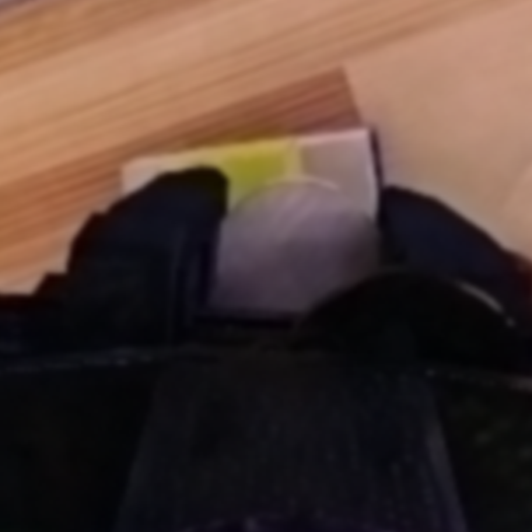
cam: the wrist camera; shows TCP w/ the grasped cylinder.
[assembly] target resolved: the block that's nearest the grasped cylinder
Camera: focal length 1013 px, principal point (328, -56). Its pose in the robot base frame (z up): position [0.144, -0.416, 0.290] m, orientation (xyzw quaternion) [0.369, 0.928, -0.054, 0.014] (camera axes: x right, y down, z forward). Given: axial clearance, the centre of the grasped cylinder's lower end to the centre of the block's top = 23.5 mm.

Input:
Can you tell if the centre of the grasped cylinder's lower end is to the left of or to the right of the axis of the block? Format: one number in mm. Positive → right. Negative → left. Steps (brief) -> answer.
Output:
Leading end at (295, 255), block at (230, 227)
Gap along the axis ≈ 23.5 mm
Pushed straight on, it lands at (306, 231)
Its miss has a component of 76.7 px right
Scale that way ≈ 4.74 px/mm
Offset = 76.7 / 4.74 = 16.2 mm
=> 16.2

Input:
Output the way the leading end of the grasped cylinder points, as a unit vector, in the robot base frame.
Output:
[0.15, 0.01, -0.99]

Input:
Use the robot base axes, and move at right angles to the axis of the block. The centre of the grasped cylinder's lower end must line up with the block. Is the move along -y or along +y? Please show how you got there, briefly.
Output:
Move right ≈ -16.2 mm, along [-0.73, 0.68, 0.00]
Move toward the bottom of the picture ≈ -0.6 mm, along [0.68, 0.73, 0.00]
y: -16.2 × 0.68 + -0.6 × 0.73 = -11.5 mm
=> -y

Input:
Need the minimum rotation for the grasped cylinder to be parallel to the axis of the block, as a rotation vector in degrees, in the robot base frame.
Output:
[0, 9, 0]

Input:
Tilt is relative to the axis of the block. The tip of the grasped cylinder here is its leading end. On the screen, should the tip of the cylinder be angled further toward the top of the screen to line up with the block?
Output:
Yes

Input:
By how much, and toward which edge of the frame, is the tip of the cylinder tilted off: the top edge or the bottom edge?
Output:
6° toward the bottom edge

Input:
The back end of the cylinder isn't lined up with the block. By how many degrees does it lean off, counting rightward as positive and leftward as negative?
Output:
+6°

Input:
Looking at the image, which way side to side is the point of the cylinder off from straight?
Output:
Left
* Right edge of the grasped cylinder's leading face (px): (374, 256)
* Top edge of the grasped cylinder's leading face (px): (296, 175)
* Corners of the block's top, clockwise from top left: (155, 166), (287, 148), (306, 290), (172, 307)
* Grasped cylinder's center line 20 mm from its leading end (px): (296, 268)
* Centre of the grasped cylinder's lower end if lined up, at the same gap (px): (209, 251)
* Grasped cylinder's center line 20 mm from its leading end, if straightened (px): (284, 282)
